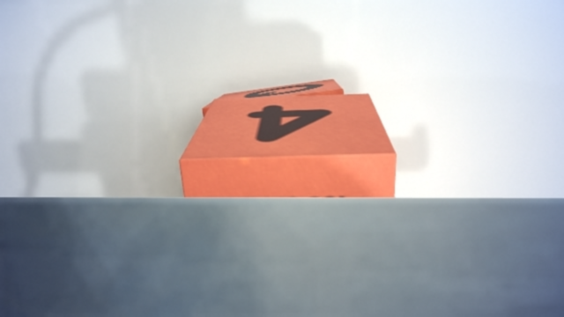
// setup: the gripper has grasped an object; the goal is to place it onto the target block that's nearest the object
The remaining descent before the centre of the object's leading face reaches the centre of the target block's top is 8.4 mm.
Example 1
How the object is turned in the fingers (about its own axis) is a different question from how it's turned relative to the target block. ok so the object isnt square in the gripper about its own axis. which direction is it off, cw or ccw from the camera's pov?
ccw
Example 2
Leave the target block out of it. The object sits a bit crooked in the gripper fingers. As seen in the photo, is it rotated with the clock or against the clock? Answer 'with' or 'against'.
against
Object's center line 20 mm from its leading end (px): x=292, y=194
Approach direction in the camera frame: [0.04, -0.23, 0.97]
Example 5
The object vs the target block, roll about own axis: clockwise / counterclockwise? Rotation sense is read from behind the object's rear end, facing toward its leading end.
Clockwise
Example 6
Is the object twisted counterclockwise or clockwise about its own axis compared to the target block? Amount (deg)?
Clockwise, 6 degrees
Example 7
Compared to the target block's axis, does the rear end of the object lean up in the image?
No
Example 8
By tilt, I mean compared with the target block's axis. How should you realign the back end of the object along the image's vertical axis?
Tilt it up
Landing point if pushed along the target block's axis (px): x=293, y=161
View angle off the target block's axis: 14 degrees
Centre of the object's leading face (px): x=293, y=166
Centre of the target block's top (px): x=281, y=167
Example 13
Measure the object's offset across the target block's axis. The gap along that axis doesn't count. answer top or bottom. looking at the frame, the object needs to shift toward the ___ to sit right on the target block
bottom
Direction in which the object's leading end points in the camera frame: [0.04, -0.39, 0.92]
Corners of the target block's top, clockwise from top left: x=200, y=107, x=343, y=87, x=359, y=223, x=224, y=240
